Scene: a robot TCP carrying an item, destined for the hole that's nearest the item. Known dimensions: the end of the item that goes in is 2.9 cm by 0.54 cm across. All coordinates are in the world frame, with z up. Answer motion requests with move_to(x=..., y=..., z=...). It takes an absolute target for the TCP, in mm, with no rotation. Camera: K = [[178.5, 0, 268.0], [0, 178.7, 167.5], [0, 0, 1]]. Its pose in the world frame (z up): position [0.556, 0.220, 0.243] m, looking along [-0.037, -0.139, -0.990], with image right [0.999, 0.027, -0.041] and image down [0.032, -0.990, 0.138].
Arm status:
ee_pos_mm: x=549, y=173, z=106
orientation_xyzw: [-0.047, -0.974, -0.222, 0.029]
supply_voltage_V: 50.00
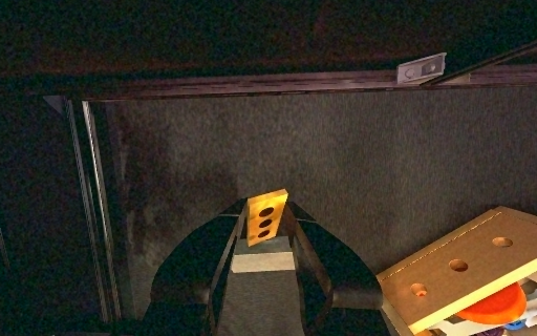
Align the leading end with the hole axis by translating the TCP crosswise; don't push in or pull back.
move_to(x=550, y=176, z=102)
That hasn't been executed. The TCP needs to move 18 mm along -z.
move_to(x=549, y=173, z=88)
